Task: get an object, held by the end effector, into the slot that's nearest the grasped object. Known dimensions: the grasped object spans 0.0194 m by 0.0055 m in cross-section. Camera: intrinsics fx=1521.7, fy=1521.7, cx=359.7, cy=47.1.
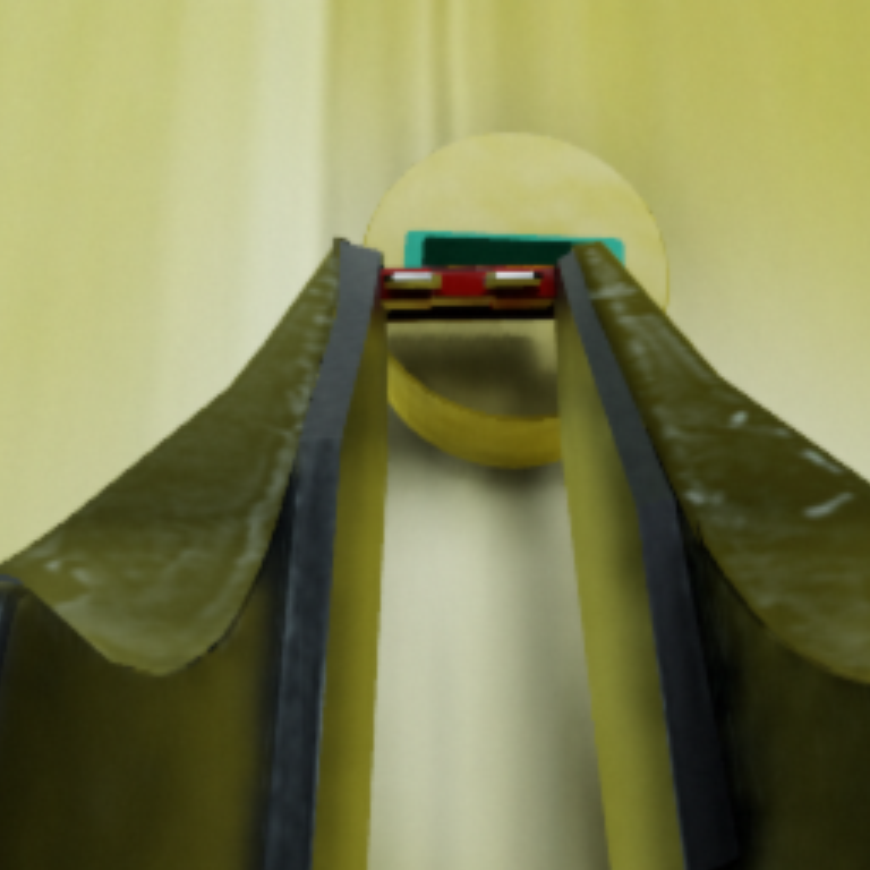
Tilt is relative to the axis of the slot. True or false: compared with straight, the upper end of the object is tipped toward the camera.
True
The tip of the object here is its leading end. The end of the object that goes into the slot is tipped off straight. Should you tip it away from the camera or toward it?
toward
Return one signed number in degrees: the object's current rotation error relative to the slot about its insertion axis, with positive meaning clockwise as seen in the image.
-4
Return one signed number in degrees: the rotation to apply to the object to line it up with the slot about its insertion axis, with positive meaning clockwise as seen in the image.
4
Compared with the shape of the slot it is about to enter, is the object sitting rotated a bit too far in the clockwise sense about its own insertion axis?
No
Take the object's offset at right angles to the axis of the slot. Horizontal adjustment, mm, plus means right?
5.5 mm
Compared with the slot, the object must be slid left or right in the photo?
Right
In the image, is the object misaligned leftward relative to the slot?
Yes
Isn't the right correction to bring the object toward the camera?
No
